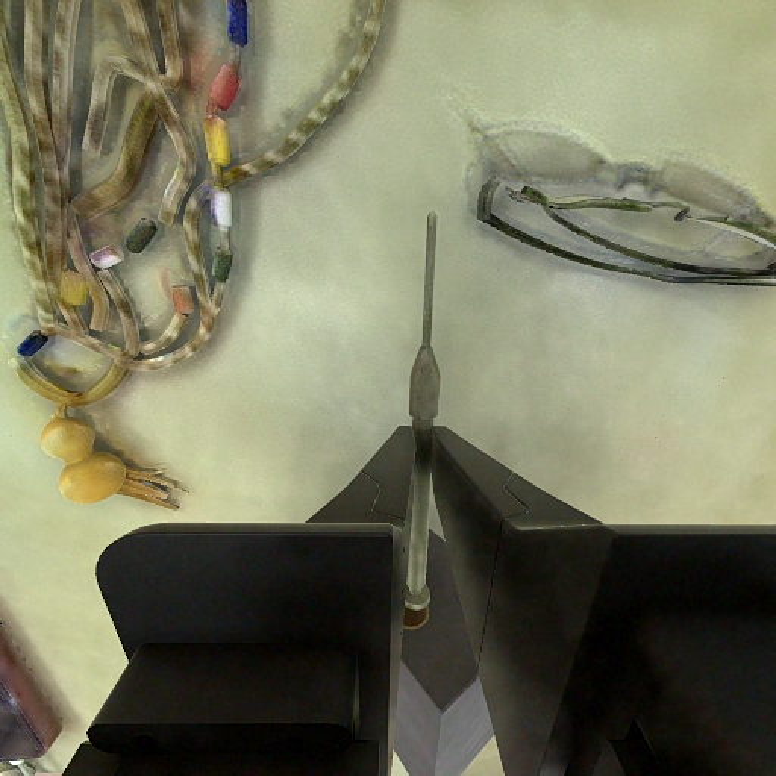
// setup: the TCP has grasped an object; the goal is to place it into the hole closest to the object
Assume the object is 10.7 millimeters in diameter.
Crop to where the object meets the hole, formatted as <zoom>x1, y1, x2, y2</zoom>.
<zoom>340, 520, 500, 680</zoom>
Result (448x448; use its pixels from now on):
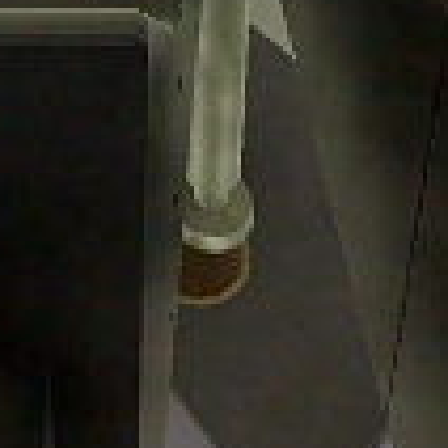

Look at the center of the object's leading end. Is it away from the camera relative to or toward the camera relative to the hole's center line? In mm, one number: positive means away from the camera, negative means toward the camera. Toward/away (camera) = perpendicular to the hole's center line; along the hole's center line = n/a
-2.5
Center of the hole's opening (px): (195, 252)
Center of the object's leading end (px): (209, 223)
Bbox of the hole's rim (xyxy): [147, 210, 244, 299]
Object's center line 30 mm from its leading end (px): (219, 26)
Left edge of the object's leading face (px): (169, 219)
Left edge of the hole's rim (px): (147, 246)
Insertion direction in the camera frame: [-0.02, 0.95, 0.32]
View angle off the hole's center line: 39 degrees
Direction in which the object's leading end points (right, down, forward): [-0.01, 0.95, 0.32]
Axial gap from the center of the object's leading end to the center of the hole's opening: 8.1 mm
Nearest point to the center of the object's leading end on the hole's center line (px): (198, 205)
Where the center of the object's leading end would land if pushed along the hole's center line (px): (206, 271)
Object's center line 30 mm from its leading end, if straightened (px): (222, 26)
